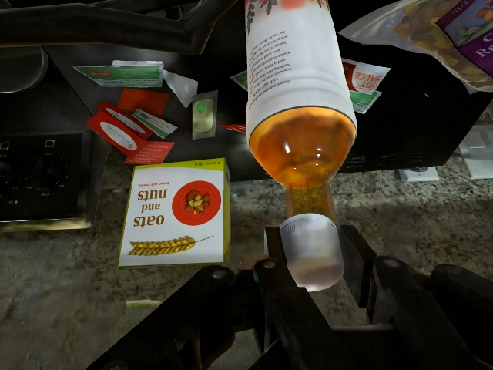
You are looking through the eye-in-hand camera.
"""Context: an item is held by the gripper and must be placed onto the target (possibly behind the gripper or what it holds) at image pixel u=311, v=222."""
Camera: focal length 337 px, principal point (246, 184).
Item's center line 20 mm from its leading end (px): (311, 266)
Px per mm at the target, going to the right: 1.9
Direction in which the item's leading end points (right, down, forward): [0.02, -0.65, 0.76]
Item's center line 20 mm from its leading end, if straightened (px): (311, 273)
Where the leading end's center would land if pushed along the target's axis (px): (304, 221)

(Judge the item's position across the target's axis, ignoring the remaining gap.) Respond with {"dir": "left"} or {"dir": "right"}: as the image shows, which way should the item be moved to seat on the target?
{"dir": "right"}

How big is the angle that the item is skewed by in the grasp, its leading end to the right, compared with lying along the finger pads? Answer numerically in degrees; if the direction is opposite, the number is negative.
1.1

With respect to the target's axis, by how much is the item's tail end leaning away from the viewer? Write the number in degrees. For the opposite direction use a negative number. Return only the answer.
-19.0

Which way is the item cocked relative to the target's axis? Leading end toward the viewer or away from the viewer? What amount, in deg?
Away, 19.0°
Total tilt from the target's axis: 19.0°
